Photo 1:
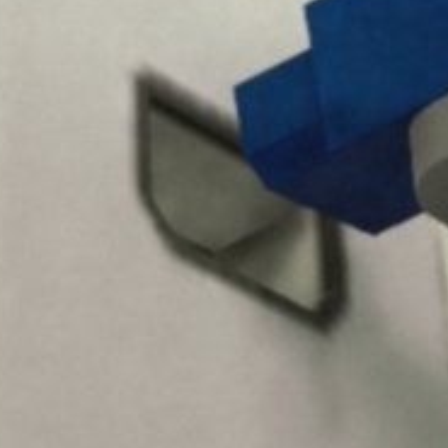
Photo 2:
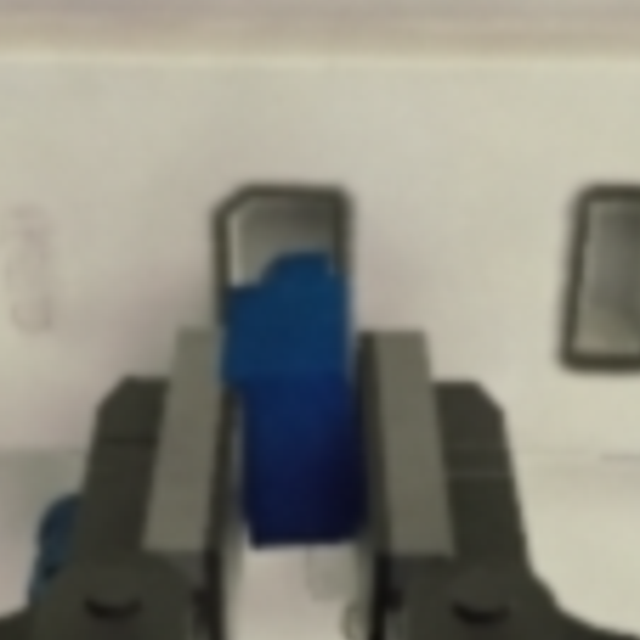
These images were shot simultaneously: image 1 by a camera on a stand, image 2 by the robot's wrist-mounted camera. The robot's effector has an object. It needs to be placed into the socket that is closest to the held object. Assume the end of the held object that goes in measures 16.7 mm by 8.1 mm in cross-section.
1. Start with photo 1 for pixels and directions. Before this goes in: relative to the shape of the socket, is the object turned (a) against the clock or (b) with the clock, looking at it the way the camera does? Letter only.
a
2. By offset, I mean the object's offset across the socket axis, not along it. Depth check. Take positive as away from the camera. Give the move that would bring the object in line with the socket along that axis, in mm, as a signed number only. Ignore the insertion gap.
-3.2
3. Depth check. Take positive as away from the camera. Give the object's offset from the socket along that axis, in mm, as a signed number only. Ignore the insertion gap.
+3.2
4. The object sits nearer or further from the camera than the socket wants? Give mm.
Further, 3.2 mm.
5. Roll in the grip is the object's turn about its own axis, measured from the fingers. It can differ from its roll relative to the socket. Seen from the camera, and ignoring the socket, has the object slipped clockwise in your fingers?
No
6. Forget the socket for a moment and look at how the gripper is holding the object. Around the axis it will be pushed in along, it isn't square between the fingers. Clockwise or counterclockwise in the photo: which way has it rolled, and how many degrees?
counterclockwise, 7 degrees
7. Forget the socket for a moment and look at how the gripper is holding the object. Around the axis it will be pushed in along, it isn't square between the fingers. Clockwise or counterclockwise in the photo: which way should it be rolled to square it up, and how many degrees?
clockwise, 7 degrees
